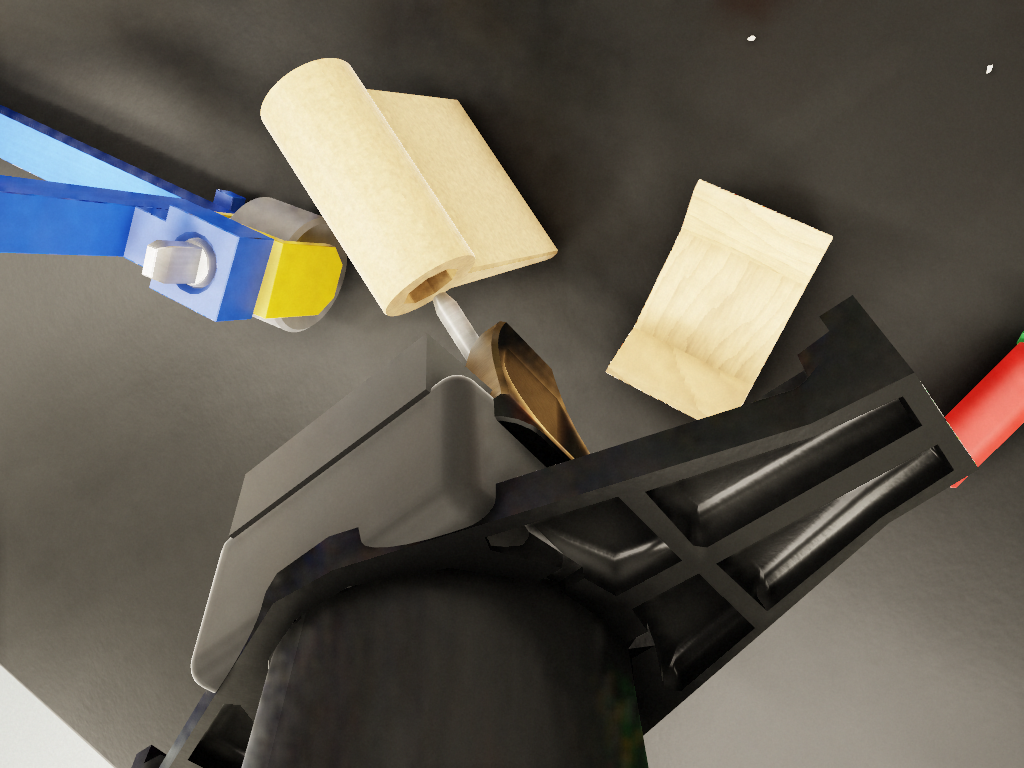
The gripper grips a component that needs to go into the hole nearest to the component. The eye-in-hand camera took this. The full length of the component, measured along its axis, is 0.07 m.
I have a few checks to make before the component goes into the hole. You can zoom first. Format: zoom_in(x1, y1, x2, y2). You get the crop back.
zoom_in(360, 220, 500, 360)
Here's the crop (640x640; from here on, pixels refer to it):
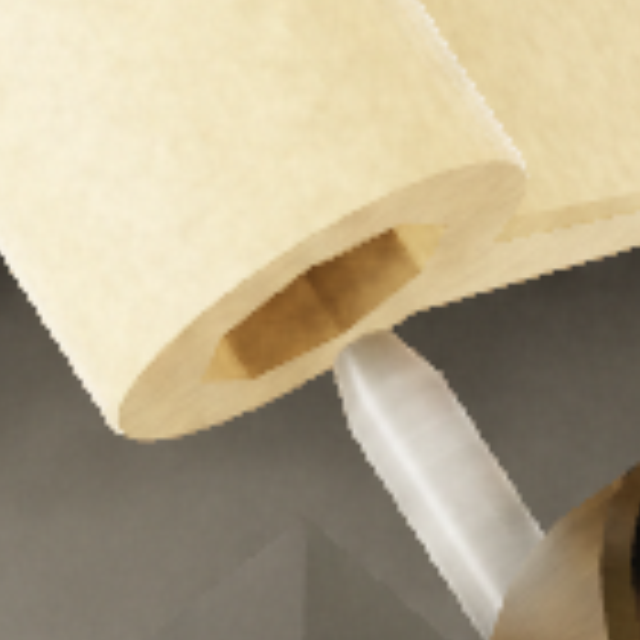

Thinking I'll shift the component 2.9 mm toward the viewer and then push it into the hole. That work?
Yes. It's already straight, so go ahead.

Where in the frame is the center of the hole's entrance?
[324, 303]

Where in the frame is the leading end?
[358, 344]

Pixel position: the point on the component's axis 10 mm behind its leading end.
[452, 490]

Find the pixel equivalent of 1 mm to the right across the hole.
17.9

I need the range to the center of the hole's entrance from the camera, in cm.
20.2 cm

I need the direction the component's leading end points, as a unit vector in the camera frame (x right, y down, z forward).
[-0.54, -0.84, 0.11]

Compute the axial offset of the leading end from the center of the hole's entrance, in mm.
2.3

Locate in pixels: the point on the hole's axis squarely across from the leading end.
[346, 337]

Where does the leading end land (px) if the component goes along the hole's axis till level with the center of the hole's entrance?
[337, 310]
